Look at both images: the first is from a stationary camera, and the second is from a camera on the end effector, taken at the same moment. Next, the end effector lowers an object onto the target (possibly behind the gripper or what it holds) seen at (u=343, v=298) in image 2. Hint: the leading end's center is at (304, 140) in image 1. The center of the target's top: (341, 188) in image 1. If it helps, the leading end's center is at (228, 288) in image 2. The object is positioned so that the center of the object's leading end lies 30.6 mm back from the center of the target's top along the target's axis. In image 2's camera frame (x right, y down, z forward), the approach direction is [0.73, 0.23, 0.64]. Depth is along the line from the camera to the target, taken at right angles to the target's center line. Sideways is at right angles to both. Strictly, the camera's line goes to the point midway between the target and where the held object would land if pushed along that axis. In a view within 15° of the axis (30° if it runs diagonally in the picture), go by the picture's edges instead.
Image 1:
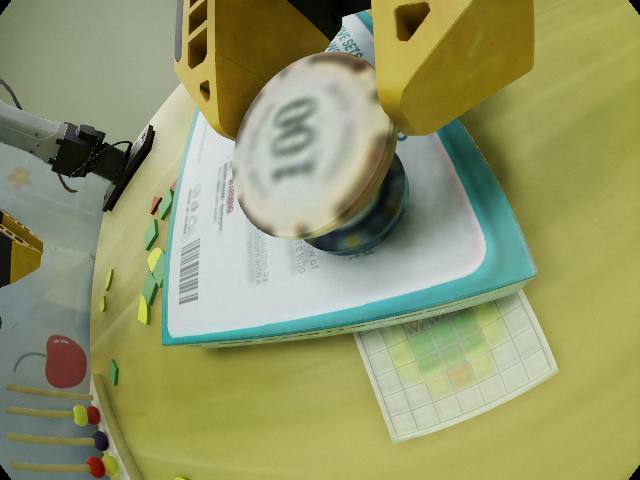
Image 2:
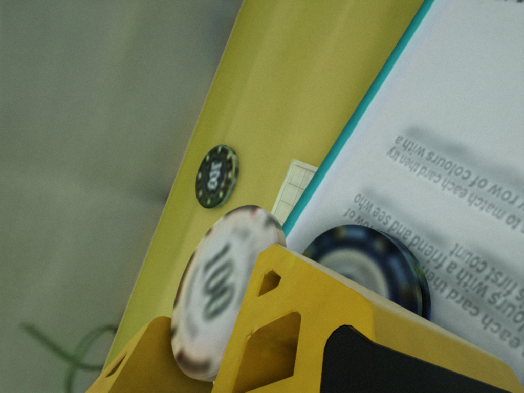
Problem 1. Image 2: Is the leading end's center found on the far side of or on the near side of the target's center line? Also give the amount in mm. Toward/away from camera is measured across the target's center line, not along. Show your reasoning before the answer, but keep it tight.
Image 2: leading end at (228, 288), target at (343, 298)
Image 1: leading end at (304, 140), target at (341, 188)
Let g be the gap along the axis, d the offset away from image 2's camera, and s the offset downward in image 2
s ≈ 0.3 mm
In image 2 it looks 25.9 mm out along the axis: 0.59 g + 0.81 d = 25.9
In image 1 it looks 12.2 mm out along the axis: 0.64 g - 0.76 d + 0.12 s = 12.2
Solving: g = 30.6 mm, d = 9.7 mm
Answer: Far side, 9.7 mm

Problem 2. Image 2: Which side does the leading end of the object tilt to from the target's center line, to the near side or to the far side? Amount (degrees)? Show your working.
If it were straight, the object would be seen about 52° from end-on
It's seen about 59° from end-on
Its rear end leans 59 - 52 = 7° to the far side, so its leading end points to the near side
Answer: Near side, 7°

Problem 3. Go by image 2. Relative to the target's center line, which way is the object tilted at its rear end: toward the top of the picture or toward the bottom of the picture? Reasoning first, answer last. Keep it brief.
Leading end at (228, 288)
10 mm back along its center line: (192, 273)
If it were straight, that would be at (192, 284)
The difference has a component of 10.7 px toward the top of the picture
At about 4.72 px/mm, that's 10.7 / 4.72 = 2.3 mm
Its rear end leans asin(2.3 / 10) = 13° that way, so its leading end points toward the bottom of the picture
Answer: Up
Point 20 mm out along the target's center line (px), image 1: (305, 154)
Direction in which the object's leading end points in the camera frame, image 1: [0.58, 0.05, 0.81]
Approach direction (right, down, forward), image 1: [0.52, 0.29, 0.80]
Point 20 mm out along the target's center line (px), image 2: (290, 293)
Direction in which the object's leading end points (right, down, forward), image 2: [0.76, 0.43, 0.49]
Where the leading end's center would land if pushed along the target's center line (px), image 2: (314, 296)
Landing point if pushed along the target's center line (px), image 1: (364, 201)
